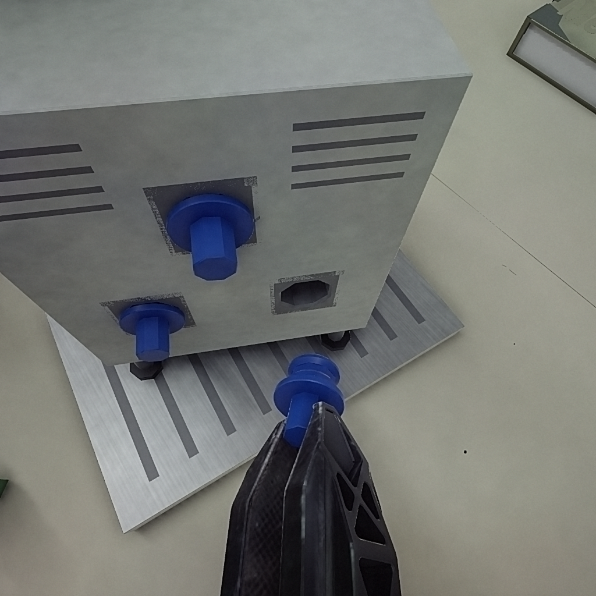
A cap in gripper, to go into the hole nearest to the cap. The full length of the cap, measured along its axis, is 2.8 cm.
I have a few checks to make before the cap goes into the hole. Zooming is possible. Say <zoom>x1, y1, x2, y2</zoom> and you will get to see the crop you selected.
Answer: <zoom>220, 280, 440, 500</zoom>
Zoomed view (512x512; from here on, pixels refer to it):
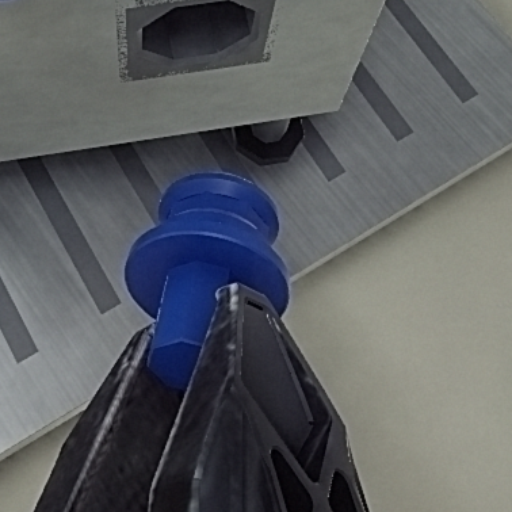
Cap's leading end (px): (220, 205)
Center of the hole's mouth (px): (198, 34)
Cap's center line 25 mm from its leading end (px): (194, 348)
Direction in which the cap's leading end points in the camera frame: [0.17, -0.61, 0.78]
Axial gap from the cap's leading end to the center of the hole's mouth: 29.6 mm
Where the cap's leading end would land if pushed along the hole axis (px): (186, 35)
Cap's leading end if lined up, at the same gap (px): (234, 204)
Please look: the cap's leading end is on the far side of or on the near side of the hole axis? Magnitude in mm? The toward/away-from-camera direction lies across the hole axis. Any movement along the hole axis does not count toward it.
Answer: Near side, 0.7 mm
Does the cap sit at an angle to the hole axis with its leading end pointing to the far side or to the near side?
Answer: Far side
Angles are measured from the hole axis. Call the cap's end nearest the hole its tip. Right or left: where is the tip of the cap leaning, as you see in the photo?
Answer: right
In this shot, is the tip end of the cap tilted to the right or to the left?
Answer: It's tilted to the right.
